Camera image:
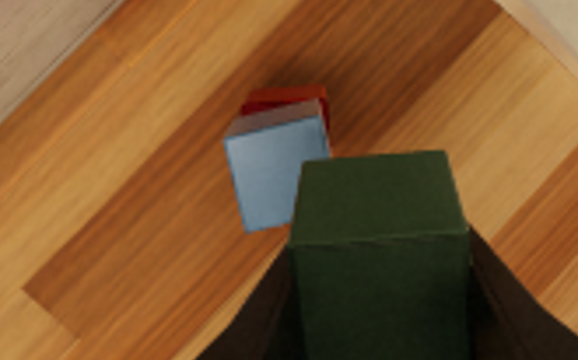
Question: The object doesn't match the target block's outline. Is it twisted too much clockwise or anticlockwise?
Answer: clockwise
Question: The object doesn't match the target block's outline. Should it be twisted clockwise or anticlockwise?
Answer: anticlockwise
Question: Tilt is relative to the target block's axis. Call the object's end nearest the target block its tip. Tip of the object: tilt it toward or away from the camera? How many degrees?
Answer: Away, 12°
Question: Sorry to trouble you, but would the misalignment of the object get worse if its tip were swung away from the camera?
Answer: No
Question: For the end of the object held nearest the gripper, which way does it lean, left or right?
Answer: left
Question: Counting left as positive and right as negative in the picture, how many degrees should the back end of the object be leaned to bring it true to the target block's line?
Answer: -5°
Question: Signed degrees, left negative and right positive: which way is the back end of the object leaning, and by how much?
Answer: -5°
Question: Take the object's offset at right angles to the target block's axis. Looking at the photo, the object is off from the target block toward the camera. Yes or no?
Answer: Yes
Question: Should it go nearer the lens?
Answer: No
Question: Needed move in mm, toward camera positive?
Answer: -6.8 mm
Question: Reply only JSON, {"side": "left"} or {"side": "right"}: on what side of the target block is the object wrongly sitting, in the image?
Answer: {"side": "right"}
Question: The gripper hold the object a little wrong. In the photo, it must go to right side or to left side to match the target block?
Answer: Left side
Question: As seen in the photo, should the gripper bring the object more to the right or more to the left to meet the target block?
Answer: It should bring it more to the left.
